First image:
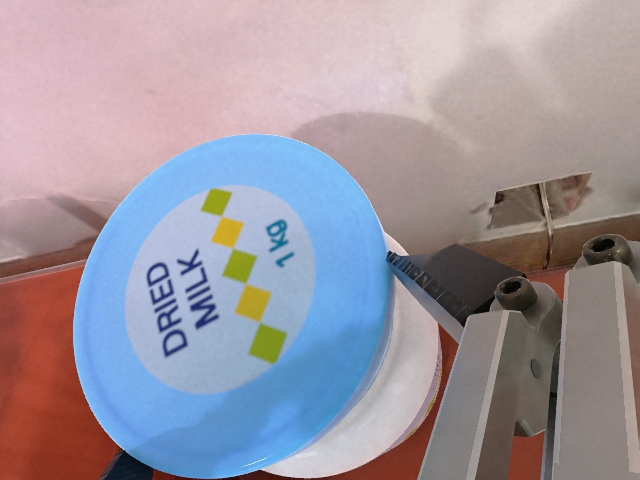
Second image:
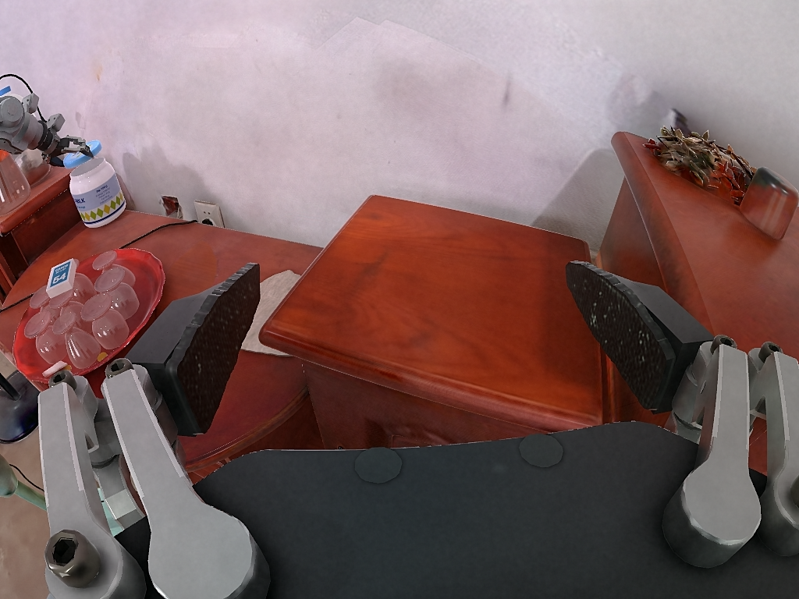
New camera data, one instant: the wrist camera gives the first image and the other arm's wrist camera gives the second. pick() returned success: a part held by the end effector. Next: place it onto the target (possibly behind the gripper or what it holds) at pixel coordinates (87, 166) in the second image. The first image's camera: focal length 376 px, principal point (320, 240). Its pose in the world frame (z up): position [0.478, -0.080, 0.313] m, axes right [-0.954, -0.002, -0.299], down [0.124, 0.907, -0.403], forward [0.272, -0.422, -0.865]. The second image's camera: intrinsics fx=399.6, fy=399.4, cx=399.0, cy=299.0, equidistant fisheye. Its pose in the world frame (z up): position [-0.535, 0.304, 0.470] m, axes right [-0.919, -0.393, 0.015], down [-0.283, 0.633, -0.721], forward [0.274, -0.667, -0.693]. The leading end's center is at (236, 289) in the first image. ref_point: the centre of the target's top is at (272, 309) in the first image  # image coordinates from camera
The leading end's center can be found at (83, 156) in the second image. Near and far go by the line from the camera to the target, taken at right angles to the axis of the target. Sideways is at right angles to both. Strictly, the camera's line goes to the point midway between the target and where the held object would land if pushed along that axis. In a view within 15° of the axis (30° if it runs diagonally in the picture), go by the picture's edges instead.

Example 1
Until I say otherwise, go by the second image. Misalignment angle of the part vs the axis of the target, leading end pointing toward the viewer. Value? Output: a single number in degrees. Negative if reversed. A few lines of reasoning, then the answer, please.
If it were straight, the part would be seen about 77° from end-on
It's seen about 74° from end-on
Its rear end leans 77 - 74 = 3° toward the viewer, so its leading end points away from the viewer
Answer: -3
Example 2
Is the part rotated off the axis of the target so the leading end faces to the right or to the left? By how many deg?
3° right
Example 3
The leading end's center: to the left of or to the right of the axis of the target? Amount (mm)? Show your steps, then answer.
Leading end at (83, 156), target at (87, 166)
Gap along the axis ≈ 31.8 mm
Pushed straight on, it lands at (87, 166)
Its miss has a component of 0.2 px to the left
Scale that way ≈ 0.35 px/mm
Offset = 0.2 / 0.35 = 0.6 mm
Answer: 0.6 mm left
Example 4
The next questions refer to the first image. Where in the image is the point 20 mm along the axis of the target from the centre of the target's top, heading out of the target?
(252, 297)
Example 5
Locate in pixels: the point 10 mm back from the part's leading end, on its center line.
(222, 283)
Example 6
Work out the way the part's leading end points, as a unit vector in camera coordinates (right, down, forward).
[0.28, 0.34, 0.90]
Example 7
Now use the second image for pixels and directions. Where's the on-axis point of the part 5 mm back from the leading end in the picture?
(82, 154)
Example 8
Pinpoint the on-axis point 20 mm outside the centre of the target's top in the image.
(84, 160)
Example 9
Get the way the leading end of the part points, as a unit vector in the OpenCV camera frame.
[-0.01, 0.66, 0.75]
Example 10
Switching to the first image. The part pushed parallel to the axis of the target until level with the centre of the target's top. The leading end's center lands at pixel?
(271, 310)
